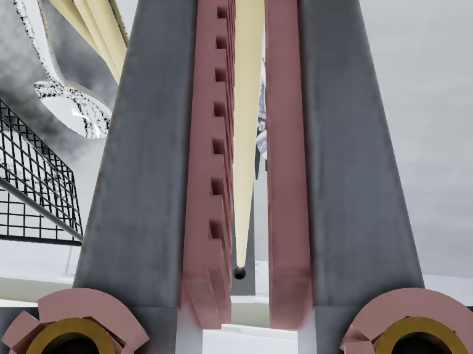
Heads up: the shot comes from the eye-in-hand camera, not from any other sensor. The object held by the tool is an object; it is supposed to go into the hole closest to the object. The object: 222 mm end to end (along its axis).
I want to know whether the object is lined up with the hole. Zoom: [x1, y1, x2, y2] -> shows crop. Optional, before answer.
[200, 200, 300, 300]
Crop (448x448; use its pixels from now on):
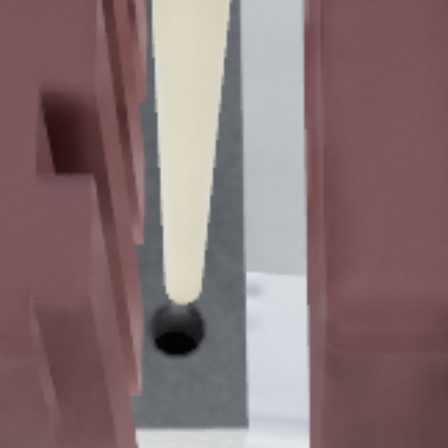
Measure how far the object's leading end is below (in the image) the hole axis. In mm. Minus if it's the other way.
-2.4
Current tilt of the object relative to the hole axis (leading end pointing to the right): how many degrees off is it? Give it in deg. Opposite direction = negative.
1
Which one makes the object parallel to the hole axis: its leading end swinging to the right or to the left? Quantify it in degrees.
Left, 1°
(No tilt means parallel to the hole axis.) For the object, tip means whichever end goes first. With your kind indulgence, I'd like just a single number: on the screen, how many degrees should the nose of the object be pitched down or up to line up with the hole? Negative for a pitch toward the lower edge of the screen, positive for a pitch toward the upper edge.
+3°
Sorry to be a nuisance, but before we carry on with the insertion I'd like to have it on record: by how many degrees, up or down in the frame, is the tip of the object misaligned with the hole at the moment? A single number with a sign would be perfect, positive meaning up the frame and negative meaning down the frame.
-3°
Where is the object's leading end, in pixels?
[183, 288]
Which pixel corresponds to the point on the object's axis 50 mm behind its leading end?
[185, 167]
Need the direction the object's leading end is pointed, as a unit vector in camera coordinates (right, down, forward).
[0.00, 0.37, 0.93]
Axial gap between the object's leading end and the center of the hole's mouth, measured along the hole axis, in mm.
Unclear from nearly end-on: about 0 to 30 mm. A side view would settle it.
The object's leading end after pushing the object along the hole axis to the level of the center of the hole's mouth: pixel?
[181, 308]
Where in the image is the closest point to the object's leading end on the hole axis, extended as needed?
[178, 309]
